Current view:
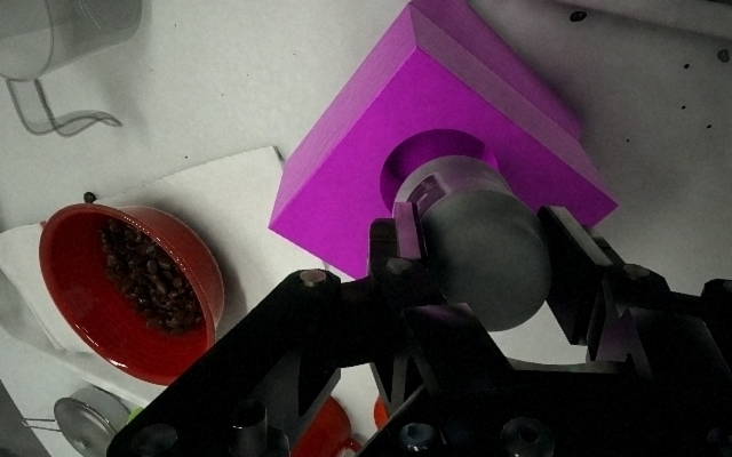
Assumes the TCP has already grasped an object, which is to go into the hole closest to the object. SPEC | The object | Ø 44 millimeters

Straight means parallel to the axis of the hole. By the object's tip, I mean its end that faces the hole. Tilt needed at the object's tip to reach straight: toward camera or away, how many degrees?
Toward, 19.5°
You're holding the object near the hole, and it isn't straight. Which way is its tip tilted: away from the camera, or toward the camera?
away
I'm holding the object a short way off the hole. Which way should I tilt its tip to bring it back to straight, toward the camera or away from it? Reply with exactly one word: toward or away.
toward
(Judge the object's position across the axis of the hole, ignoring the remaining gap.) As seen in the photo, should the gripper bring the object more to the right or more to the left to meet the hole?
It should bring it more to the left.
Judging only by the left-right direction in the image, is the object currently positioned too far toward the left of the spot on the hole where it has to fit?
No
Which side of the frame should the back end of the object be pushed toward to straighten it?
Left
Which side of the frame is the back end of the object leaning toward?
Right
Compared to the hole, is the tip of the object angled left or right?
Left.
